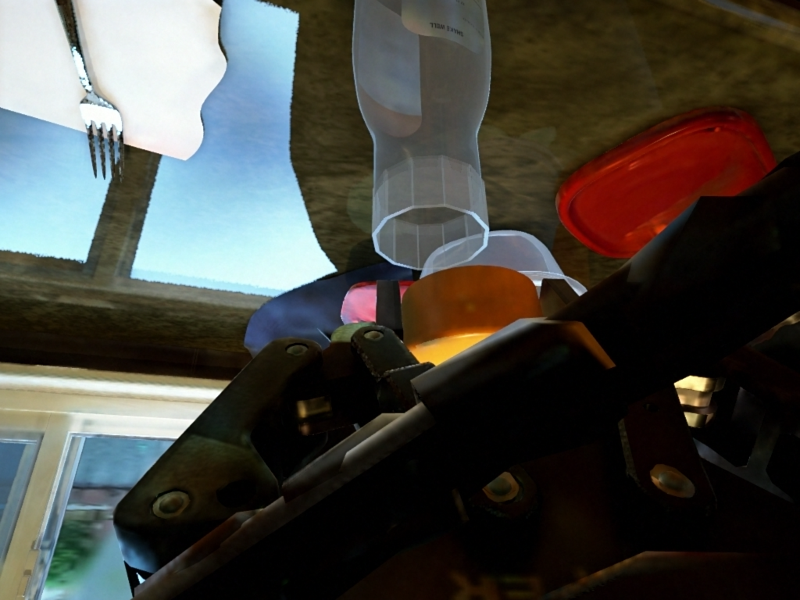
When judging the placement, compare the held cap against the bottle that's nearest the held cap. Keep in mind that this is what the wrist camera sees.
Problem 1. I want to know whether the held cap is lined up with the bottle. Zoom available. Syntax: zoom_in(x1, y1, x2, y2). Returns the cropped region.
zoom_in(270, 110, 620, 460)
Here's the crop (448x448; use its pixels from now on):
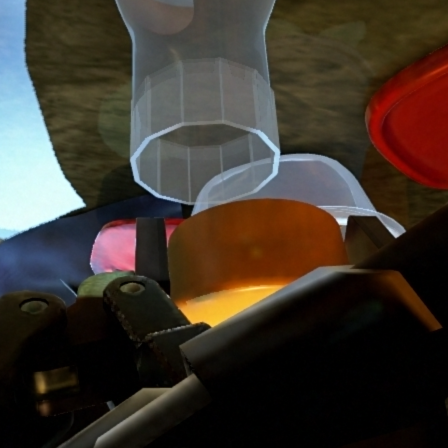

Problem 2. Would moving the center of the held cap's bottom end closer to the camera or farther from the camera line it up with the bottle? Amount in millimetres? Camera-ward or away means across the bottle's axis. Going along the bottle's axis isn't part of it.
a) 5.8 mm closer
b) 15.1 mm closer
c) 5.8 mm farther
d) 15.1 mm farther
a

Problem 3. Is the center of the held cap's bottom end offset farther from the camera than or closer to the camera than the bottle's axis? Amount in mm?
5.8 mm farther

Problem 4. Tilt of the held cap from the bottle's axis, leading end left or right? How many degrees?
1° left

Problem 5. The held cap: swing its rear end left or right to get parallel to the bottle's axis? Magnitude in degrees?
1° left

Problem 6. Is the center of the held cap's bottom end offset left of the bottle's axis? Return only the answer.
no

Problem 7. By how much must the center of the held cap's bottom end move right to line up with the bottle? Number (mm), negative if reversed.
-11.5

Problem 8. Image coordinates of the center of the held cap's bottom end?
[253, 241]

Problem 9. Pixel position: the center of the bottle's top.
[205, 166]

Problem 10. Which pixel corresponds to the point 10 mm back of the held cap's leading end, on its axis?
[256, 276]

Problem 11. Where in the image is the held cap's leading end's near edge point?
[253, 198]

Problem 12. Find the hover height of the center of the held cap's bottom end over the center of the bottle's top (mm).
21.1

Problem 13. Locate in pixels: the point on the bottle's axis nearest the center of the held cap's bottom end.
[208, 234]

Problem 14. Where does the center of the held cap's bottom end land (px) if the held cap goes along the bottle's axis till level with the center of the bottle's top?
[248, 174]

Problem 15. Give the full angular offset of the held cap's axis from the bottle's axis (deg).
1
